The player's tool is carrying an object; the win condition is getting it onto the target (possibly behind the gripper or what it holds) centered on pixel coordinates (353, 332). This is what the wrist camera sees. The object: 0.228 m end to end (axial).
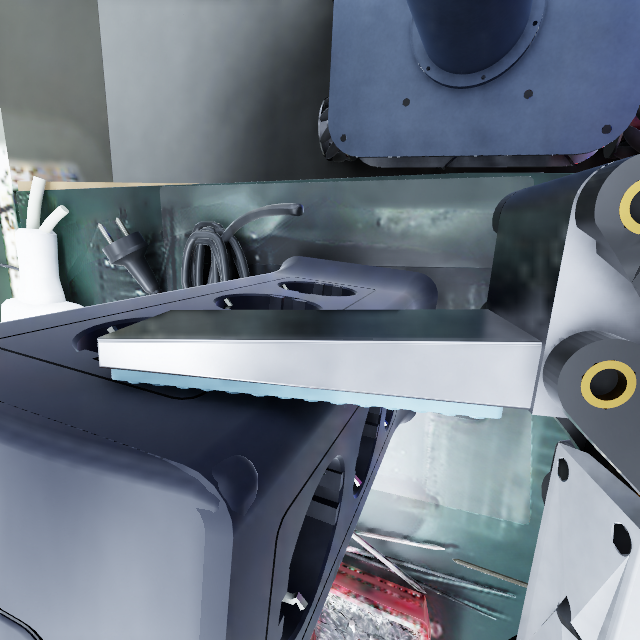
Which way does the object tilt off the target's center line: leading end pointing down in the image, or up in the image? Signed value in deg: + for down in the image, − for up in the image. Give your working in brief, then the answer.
Leading end at [346, 339]
50 mm back along its center line: [321, 359]
If it were straight, that would be at [315, 363]
The difference has a component of 4.8 px up in the image
At about 1.73 px/mm, that's 4.8 / 1.73 = 2.8 mm
Its rear end leans asin(2.8 / 50) = 3° that way, so its leading end points down in the image
Answer: 3
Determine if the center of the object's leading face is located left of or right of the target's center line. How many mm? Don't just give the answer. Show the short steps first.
Leading end at [346, 339], target at [353, 332]
Gap along the axis ≈ 18.0 mm
Pushed straight on, it lands at [354, 332]
Its miss has a component of 1.4 px right
Scale that way ≈ 1.35 px/mm
Offset = 1.4 / 1.35 = 1.0 mm
Answer: right, 1.0 mm
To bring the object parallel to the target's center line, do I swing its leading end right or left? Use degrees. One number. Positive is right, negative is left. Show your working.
Leading end at [346, 339]
50 mm back along its center line: [321, 359]
If it were straight, that would be at [315, 363]
The difference has a component of 6.4 px right
At about 1.7 px/mm, that's 6.4 / 1.7 = 3.8 mm
Its rear end leans asin(3.8 / 50) = 4° that way, so its leading end points left
Answer: 4
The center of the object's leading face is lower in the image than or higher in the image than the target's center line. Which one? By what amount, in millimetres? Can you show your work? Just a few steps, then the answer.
Leading end at [346, 339], target at [353, 332]
Gap along the axis ≈ 18.0 mm
Pushed straight on, it lands at [354, 332]
Its miss has a component of 0.3 px down in the image
Scale that way ≈ 1.36 px/mm
Offset = 0.3 / 1.36 = 0.2 mm
Answer: lower, 0.2 mm
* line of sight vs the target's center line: 24°
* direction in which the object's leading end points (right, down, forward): [0.33, -0.17, 0.93]
